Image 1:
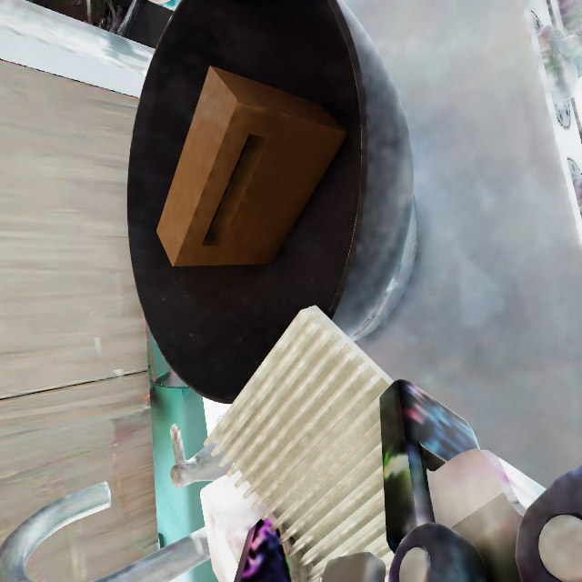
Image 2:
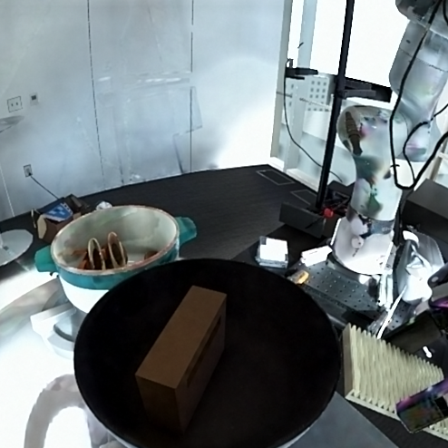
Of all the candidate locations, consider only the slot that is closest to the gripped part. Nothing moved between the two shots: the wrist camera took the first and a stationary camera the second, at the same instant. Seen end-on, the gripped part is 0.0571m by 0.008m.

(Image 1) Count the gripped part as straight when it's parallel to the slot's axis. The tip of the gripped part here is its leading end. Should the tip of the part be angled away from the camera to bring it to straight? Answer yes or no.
yes

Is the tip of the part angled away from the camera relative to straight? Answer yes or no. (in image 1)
no

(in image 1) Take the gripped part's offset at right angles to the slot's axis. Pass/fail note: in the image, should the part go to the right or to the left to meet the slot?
To the right

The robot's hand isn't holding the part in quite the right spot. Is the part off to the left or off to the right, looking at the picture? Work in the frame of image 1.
It's off to the left.

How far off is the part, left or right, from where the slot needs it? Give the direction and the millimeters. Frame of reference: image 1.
25.1 mm left

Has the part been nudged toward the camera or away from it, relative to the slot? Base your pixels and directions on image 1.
Toward it

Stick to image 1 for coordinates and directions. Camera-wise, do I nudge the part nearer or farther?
farther

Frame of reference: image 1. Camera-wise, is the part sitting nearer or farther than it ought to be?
nearer

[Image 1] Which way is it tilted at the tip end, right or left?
left
